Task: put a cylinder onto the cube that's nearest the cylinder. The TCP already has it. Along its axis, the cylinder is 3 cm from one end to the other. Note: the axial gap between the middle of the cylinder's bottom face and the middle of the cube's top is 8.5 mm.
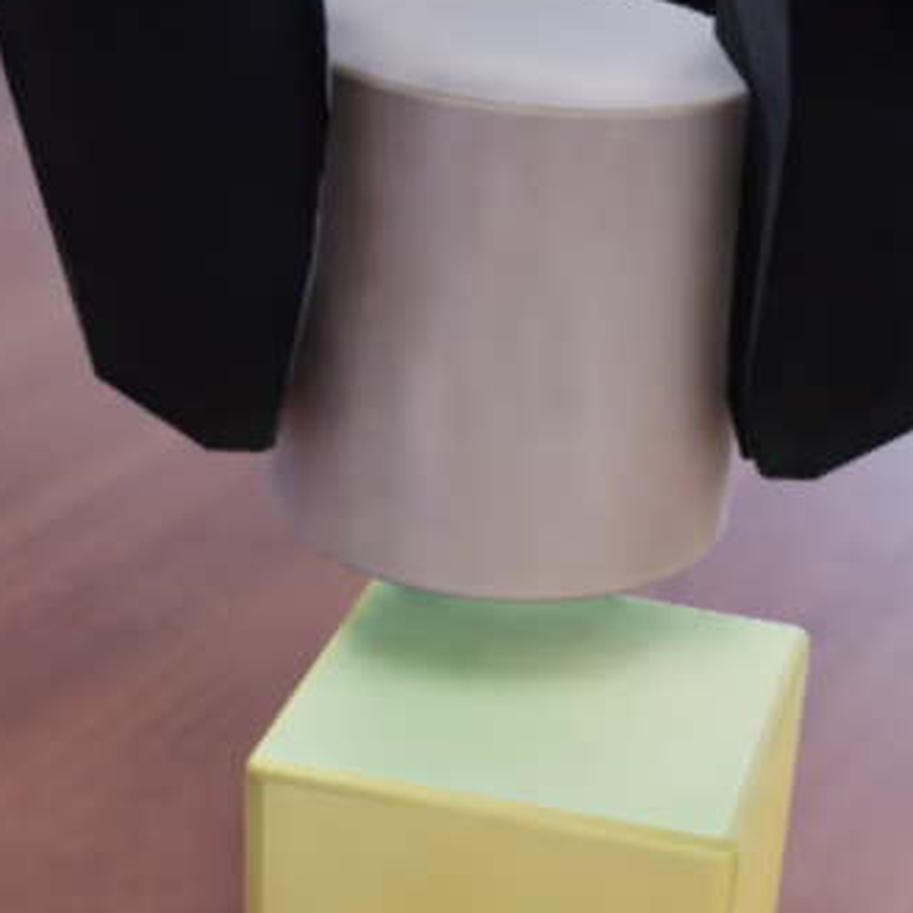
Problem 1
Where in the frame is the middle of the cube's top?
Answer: (548, 688)
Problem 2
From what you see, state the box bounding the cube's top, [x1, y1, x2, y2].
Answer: [236, 546, 817, 853]
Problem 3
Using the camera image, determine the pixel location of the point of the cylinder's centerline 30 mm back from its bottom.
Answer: (527, 36)
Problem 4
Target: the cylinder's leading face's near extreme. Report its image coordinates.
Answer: (491, 604)
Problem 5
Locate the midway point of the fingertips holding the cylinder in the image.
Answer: (512, 329)
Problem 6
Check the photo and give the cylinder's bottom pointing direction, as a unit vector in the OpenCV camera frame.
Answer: [-0.14, 0.86, 0.49]
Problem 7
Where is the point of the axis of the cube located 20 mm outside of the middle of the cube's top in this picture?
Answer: (569, 398)
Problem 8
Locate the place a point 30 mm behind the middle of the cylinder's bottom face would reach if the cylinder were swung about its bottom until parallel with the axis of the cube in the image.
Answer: (527, 40)
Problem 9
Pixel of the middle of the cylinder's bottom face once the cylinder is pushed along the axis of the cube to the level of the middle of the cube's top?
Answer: (494, 617)
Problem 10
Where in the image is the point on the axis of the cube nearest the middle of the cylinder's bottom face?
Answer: (557, 569)
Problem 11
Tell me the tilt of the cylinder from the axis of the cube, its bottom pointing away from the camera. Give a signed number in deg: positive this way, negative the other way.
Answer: -1
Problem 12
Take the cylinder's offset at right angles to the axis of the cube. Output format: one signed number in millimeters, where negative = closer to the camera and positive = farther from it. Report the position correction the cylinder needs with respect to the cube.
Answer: -9
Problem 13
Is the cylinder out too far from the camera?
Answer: Yes
